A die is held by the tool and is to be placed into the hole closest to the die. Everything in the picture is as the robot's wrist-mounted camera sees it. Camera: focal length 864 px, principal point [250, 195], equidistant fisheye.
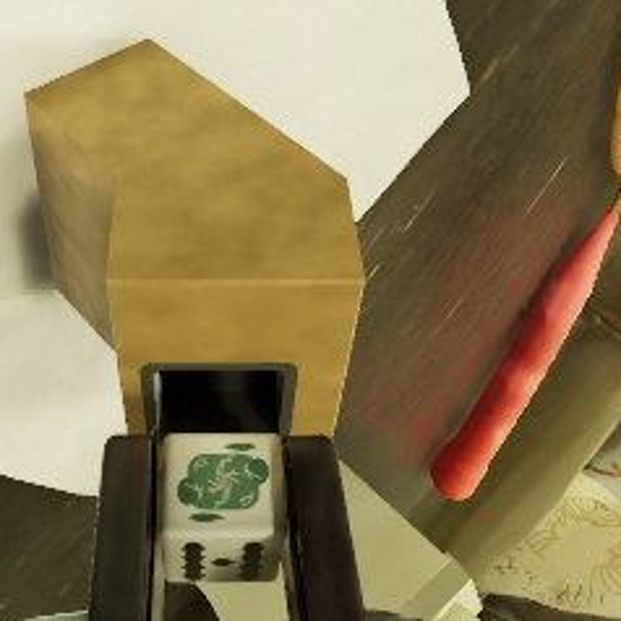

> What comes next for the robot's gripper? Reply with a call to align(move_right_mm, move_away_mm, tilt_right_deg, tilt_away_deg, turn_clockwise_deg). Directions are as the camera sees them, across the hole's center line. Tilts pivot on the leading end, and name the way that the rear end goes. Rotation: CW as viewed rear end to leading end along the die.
align(-0.3, 6.0, 0, 2, -1)

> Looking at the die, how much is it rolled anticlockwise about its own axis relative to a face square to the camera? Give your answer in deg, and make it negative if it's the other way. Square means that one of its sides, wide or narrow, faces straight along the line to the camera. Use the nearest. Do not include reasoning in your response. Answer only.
-2
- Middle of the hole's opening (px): [218, 407]
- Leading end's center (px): [221, 460]
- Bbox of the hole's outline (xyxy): [152, 370, 285, 439]
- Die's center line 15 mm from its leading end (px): [224, 555]
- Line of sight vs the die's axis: 59°
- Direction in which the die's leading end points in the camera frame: [-0.04, -0.66, 0.75]
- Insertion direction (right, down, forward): [-0.04, -0.68, 0.73]

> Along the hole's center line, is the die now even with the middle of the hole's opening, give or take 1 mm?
No
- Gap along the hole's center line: 13.0 mm
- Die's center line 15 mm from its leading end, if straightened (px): [223, 556]
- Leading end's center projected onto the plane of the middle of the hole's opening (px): [220, 385]
